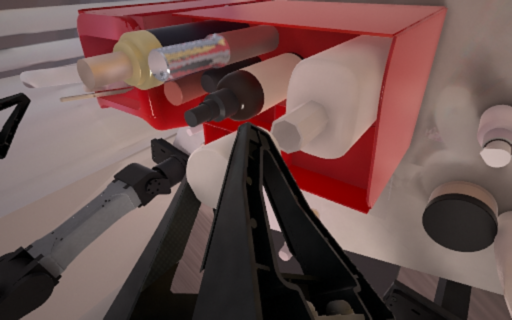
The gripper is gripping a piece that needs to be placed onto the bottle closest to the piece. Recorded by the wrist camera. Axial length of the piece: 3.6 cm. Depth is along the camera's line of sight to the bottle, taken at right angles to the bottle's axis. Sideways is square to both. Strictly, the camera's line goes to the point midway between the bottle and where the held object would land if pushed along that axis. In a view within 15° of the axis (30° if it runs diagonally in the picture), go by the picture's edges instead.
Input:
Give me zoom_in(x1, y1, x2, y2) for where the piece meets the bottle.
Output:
zoom_in(160, 50, 340, 230)
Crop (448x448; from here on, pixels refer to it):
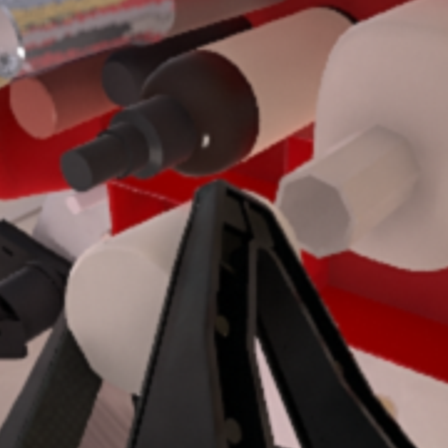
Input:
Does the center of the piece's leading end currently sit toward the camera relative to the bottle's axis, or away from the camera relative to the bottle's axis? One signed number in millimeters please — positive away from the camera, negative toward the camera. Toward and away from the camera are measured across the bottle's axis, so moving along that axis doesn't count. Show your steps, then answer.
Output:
Leading end at [237, 256], bottle at [313, 213]
Gap along the axis ≈ 28.1 mm
Pushed straight on, it lands at [313, 202]
Its miss has a component of 6.7 px toward the camera
Scale that way ≈ 3.7 px/mm
Offset = 6.7 / 3.7 = 1.8 mm
Final answer: -1.8
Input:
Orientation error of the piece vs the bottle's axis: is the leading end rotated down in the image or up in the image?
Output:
down
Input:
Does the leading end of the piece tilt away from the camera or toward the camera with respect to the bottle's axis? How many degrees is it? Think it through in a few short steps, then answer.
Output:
Leading end at [237, 256]
30 mm back along its center line: [149, 309]
If it were straight, that would be at [129, 332]
The difference has a component of 25.2 px toward the camera
At about 3.8 px/mm, that's 25.2 / 3.8 = 6.6 mm
Its back end leans asin(6.6 / 30) = 13° that way, so its leading end points away from the camera
Final answer: 13° away
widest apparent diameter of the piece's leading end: 138 px
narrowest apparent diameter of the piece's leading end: 116 px
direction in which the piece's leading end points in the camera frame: [0.45, -0.30, 0.84]
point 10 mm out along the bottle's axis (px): [288, 231]
